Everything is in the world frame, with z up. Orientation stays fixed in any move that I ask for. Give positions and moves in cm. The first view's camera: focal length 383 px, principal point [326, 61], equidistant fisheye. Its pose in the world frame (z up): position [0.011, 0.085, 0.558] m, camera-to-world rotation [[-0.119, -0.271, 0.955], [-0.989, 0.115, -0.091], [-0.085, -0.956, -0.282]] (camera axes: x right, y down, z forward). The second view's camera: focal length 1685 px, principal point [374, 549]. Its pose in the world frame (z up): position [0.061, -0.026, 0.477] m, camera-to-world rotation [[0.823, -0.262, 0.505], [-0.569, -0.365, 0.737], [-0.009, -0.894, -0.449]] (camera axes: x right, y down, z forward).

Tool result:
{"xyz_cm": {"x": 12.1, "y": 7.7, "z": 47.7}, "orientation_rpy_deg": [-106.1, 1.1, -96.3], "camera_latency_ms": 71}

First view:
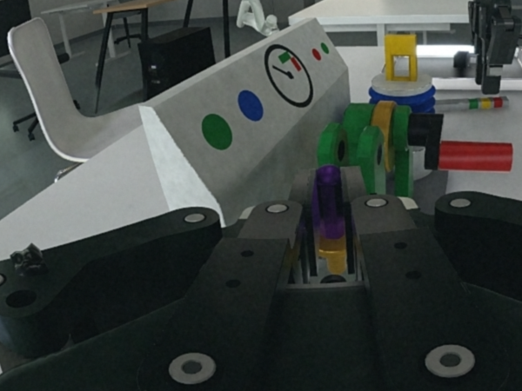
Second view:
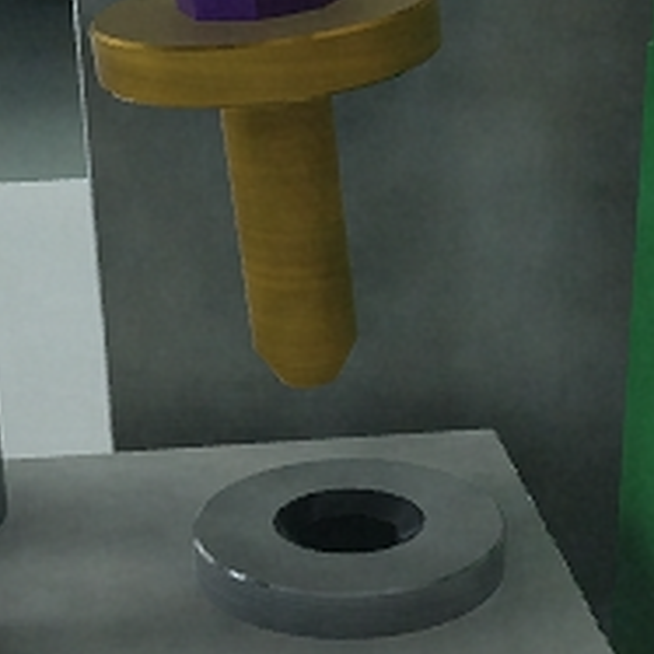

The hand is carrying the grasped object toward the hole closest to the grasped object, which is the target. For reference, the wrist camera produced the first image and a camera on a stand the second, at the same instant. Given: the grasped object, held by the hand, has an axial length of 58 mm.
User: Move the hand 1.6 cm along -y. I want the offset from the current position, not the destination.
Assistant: {"x": 0.0, "y": -1.6, "z": 0.0}
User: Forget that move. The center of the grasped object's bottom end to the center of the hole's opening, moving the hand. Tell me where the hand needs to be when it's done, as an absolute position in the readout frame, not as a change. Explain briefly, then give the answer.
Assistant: Now at {"x": 12.1, "y": 7.7, "z": 47.7}
Move by {"x": 0.5, "y": 0.2, "z": -1.5}
x: 12.1 + 0.5 = 12.6
y: 7.7 + 0.2 = 7.9
z: 47.7 - 1.5 = 46.2
Final answer: {"x": 12.6, "y": 7.9, "z": 46.2}
